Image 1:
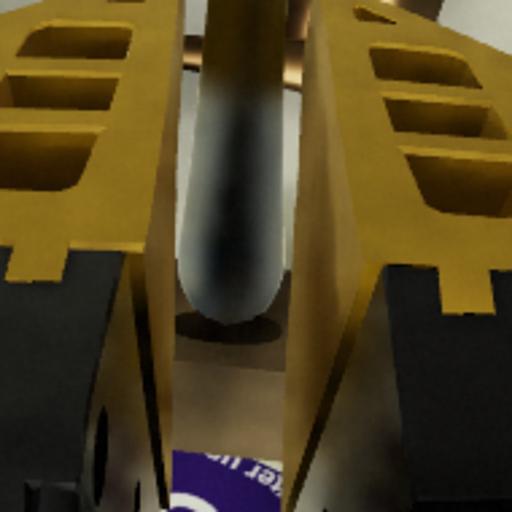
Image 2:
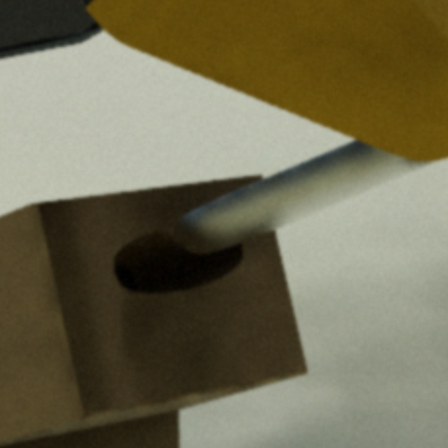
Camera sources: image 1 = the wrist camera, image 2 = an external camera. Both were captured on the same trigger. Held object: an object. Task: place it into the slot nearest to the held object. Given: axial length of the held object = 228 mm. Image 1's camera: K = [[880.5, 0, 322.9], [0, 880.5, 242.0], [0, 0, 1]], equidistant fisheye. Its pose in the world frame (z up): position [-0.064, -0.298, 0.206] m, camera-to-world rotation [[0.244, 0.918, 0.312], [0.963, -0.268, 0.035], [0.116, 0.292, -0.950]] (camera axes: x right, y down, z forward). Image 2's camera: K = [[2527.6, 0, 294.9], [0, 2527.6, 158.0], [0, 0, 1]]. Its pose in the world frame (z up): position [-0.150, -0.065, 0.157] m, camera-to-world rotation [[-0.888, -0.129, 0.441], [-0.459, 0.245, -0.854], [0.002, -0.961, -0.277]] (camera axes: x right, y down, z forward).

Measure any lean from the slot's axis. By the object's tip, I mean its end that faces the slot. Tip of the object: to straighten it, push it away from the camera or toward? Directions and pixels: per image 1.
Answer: Toward
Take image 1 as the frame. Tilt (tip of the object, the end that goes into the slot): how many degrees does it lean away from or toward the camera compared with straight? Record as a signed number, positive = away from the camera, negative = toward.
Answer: 2.1°
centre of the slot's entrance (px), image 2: [179, 258]
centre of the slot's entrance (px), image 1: [226, 327]
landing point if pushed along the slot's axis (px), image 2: [175, 243]
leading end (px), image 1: [227, 315]
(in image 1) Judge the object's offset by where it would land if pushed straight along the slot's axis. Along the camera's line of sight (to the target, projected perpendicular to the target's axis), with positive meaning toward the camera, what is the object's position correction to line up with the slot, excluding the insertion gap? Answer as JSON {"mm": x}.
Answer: {"mm": -2}
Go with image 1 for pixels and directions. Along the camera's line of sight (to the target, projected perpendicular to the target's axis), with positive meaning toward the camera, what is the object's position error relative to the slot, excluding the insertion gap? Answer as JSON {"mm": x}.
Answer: {"mm": 2}
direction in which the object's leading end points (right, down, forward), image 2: [-0.61, 0.27, 0.74]
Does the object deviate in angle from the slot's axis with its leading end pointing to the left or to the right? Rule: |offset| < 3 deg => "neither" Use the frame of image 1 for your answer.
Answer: neither
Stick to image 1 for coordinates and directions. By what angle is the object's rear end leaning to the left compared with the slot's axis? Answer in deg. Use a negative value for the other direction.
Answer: 0.0
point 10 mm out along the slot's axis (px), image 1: [228, 287]
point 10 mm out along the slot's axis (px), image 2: [230, 240]
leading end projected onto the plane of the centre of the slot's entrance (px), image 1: [226, 335]
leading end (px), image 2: [200, 234]
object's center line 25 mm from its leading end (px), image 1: [235, 207]
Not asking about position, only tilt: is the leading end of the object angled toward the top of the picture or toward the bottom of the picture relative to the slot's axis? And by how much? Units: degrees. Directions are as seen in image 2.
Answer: 2.1 deg down
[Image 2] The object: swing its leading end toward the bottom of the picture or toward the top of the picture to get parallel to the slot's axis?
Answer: up
